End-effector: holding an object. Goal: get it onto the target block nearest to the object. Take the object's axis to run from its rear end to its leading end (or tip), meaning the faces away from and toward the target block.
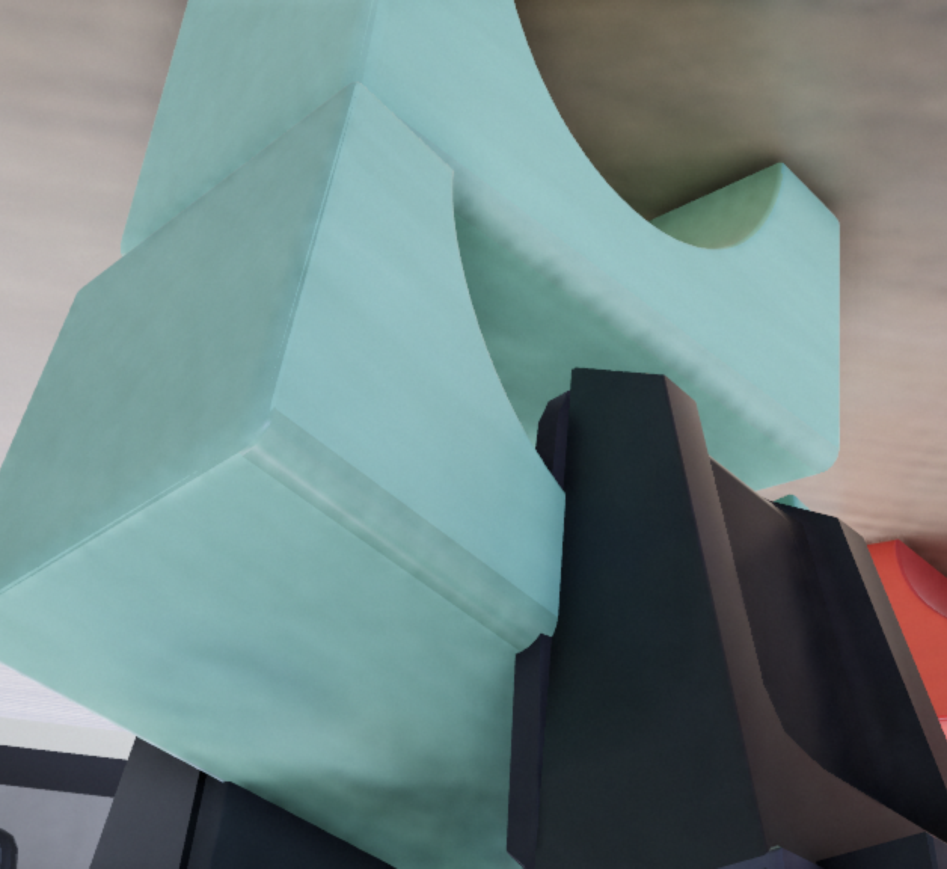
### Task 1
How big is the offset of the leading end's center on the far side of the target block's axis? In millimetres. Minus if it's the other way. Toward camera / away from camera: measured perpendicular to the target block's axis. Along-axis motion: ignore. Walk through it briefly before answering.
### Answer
Leading end at (500, 433), target block at (509, 377)
Gap along the axis ≈ 8.1 mm
Pushed straight on, it lands at (510, 347)
Its miss has a component of 30.3 px nearer to the camera
Scale that way ≈ 6.08 px/mm
Offset = 30.3 / 6.08 = 5.0 mm
Answer: -5.0

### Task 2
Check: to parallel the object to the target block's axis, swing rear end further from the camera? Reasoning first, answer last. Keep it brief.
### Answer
If it were straight, the object would be seen about 62° from end-on
It's seen about 48° from end-on
Its rear end leans 62 - 48 = 14° nearer to the camera, so its leading end points further from the camera
Answer: Yes
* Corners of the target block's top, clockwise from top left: (108, 263), (352, 112), (845, 473), (604, 538)
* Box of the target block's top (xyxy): [108, 112, 845, 538]
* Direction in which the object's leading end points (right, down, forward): [0.07, -0.74, 0.67]
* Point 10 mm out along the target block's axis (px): (497, 482)
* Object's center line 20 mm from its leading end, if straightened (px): (473, 675)
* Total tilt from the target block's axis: 15°
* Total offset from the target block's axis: 5.0 mm
